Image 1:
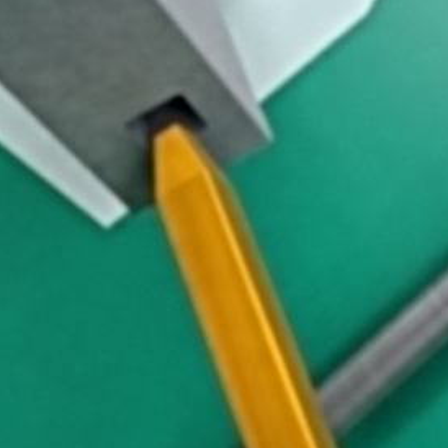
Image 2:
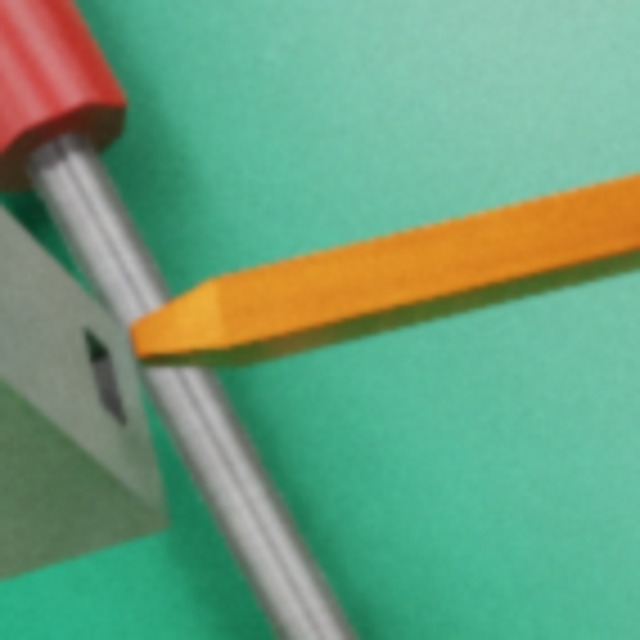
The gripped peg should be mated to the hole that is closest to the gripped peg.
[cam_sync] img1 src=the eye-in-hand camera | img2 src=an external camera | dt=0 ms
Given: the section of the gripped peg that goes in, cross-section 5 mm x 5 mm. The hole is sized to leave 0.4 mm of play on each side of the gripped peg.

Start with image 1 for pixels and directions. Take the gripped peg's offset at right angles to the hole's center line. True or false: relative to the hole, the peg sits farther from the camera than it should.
False

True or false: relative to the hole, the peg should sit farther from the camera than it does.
True

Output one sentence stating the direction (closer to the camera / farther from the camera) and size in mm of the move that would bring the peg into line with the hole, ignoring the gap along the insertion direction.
Move it 2.0 mm farther from the camera.

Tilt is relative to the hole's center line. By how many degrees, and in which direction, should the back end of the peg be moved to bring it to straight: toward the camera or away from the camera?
8°, toward the camera

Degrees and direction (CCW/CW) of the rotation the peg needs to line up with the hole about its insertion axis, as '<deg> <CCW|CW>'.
5 CW

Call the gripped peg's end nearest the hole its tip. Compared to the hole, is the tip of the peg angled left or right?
Left.
